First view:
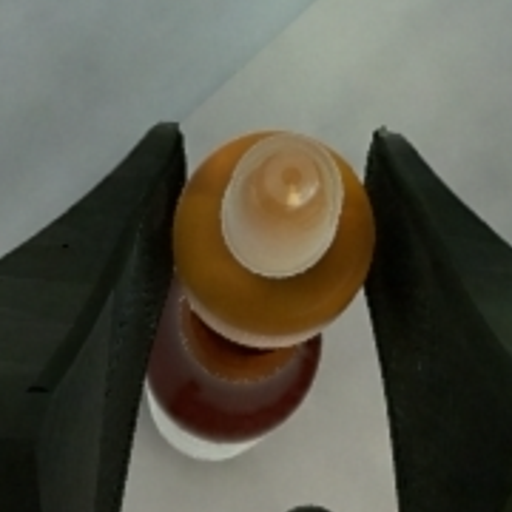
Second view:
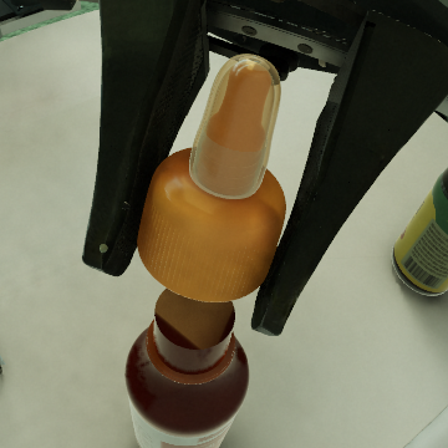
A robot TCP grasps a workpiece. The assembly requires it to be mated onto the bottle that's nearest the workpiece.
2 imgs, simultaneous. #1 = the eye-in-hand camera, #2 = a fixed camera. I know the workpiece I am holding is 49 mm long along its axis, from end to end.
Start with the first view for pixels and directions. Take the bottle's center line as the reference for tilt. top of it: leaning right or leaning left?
left
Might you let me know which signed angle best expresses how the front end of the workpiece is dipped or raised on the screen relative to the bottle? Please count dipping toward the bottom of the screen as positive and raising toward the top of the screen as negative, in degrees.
-8°
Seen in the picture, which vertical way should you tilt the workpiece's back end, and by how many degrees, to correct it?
Up, 8°
